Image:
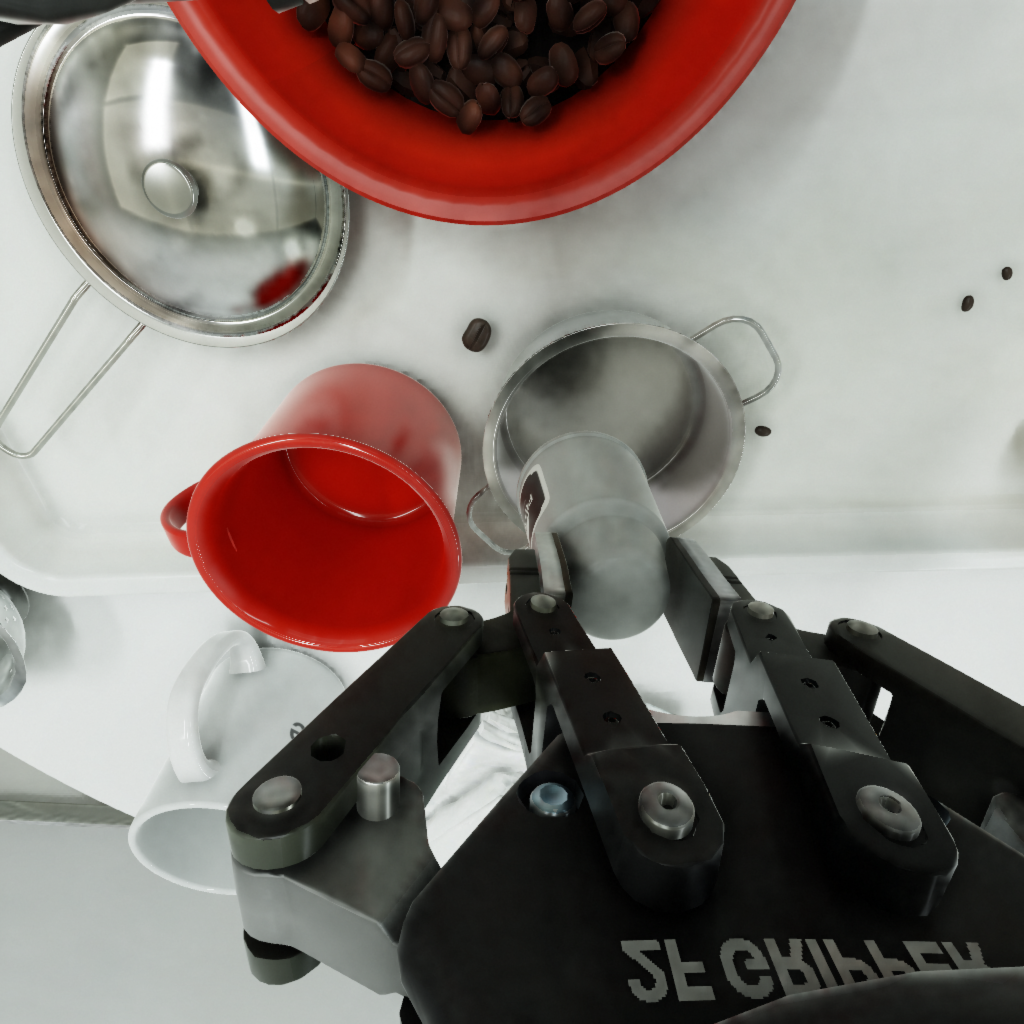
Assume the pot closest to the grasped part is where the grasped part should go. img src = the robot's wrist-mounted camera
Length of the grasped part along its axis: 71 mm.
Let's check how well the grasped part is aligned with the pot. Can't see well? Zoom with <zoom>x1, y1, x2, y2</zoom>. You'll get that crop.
<zoom>250, 240, 770, 760</zoom>
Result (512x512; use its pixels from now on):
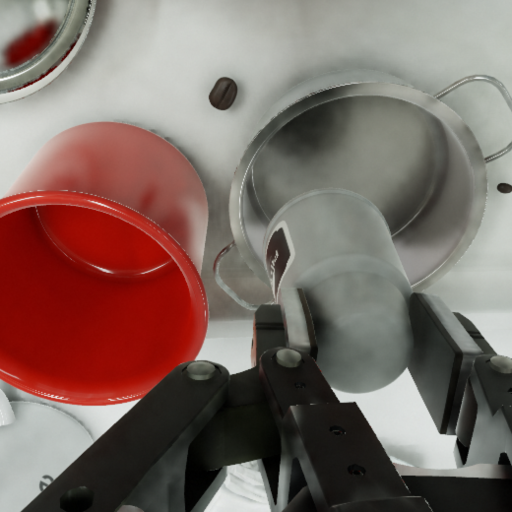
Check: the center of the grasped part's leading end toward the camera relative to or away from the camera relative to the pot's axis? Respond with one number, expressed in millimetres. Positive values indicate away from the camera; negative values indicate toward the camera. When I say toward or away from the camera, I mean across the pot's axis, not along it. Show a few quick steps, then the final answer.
Leading end at [326, 248], pot at [356, 210]
Gap along the axis ≈ 17.0 mm
Pushed straight in, it lands at [321, 226]
Its miss has a component of 6.2 px away from the camera
Scale that way ≈ 2.24 px/mm
Offset = 6.2 / 2.24 = 2.8 mm
Answer: 2.8
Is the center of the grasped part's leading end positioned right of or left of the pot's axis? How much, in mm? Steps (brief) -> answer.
Leading end at [326, 248], pot at [356, 210]
Gap along the axis ≈ 17.0 mm
Pushed straight in, it lands at [321, 226]
Its miss has a component of 37.8 px left
Scale that way ≈ 2.61 px/mm
Offset = 37.8 / 2.61 = 14.5 mm
Answer: Left, 14.5 mm
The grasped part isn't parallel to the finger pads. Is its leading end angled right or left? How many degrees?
0°
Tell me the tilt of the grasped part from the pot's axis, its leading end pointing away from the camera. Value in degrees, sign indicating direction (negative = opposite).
8
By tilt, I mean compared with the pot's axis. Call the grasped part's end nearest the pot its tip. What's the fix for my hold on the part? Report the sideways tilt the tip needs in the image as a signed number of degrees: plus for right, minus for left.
4°
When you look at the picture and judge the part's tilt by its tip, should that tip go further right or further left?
The tip should go further right.
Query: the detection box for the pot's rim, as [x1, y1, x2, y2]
[240, 93, 476, 304]
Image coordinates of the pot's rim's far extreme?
[377, 301]
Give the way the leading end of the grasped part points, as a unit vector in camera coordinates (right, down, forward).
[-0.03, -0.42, 0.91]
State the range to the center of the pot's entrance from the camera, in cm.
23.4 cm
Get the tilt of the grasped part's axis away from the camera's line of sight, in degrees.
25°
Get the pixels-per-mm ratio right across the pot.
2.6
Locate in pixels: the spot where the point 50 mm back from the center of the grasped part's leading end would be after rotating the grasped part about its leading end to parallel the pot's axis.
[343, 337]
